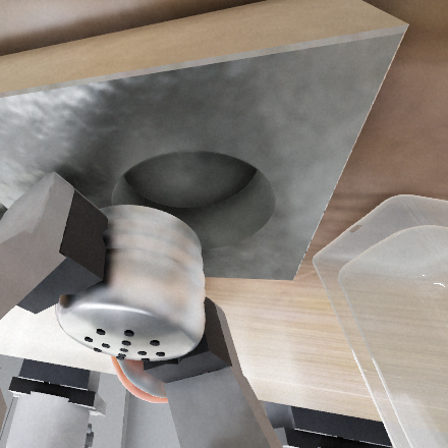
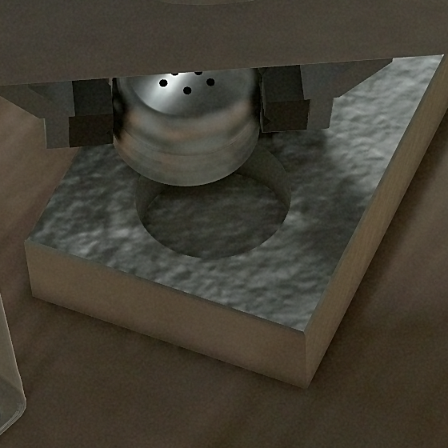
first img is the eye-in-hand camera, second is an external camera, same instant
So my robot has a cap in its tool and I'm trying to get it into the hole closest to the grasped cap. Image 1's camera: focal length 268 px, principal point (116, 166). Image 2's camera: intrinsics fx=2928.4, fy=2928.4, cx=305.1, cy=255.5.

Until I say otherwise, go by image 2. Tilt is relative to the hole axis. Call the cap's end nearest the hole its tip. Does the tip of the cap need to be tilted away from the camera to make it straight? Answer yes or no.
no

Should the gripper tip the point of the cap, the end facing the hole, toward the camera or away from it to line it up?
Toward the camera

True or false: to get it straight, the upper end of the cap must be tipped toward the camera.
False

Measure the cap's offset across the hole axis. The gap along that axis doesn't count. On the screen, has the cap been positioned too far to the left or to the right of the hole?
It has been positioned too far to the left.

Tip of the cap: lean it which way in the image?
Right

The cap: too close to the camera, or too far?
Too far

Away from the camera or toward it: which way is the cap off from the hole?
away
